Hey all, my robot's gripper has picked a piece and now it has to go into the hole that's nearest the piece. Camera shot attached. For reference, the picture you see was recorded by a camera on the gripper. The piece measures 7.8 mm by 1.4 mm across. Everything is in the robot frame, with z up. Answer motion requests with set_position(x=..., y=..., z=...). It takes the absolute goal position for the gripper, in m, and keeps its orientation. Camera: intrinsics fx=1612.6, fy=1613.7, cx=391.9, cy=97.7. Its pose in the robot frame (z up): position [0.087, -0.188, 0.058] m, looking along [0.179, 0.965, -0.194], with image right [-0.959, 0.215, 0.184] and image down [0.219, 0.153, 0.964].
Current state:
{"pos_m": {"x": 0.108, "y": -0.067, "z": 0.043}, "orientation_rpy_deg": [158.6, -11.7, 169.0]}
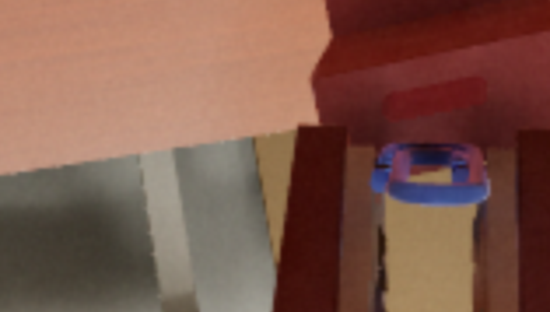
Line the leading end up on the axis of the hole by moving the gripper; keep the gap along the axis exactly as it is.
set_position(x=0.107, y=-0.068, z=0.040)
